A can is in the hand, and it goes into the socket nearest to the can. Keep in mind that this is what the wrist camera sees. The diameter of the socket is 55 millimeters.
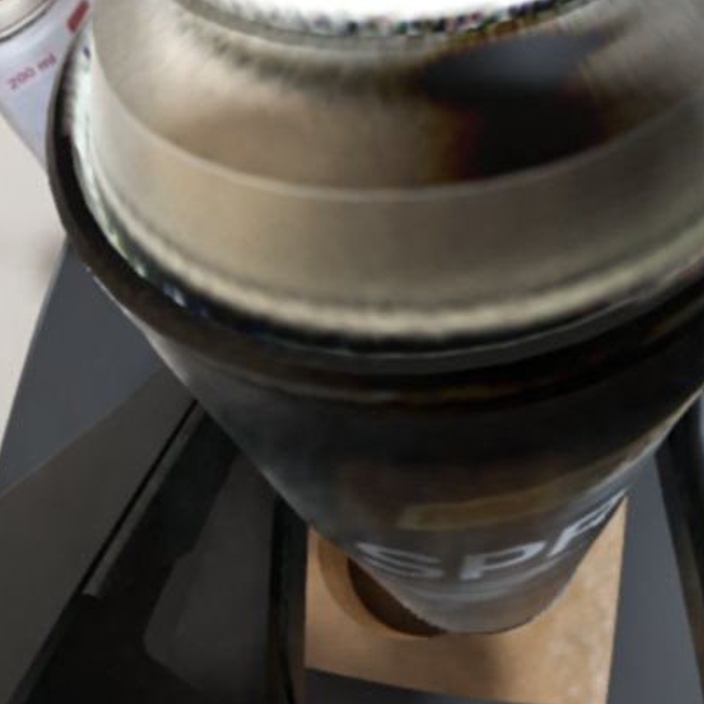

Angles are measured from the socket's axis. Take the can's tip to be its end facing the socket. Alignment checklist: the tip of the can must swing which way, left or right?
right
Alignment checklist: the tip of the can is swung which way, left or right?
left
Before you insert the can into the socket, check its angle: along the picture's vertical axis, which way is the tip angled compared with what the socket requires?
Down
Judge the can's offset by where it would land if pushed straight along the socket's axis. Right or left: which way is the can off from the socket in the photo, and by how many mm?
Right, 22.5 mm
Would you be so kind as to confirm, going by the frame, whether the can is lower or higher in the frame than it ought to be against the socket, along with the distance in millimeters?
Higher, 1.1 mm
